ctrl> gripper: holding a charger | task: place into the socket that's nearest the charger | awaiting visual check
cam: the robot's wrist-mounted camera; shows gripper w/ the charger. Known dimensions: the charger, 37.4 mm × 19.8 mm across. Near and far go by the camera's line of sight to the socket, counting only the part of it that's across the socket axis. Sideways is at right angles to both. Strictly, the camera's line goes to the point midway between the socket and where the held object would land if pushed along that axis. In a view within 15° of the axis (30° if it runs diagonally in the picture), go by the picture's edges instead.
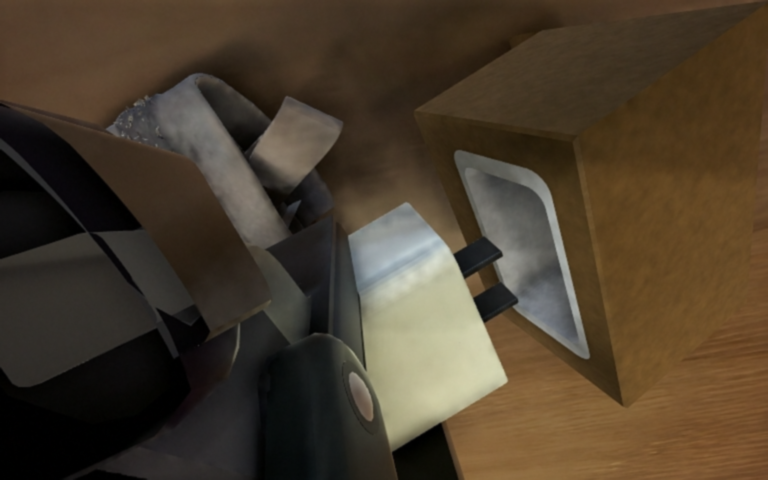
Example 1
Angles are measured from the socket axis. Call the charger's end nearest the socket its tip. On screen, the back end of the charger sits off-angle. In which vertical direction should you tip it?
Down
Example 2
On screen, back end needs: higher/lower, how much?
Lower, 6°
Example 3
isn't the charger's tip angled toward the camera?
yes
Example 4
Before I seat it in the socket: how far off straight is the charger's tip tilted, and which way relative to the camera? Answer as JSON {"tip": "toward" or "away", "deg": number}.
{"tip": "toward", "deg": 6}
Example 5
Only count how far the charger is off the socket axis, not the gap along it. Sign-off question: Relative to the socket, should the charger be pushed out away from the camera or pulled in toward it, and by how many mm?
Out away from the camera, 2 mm
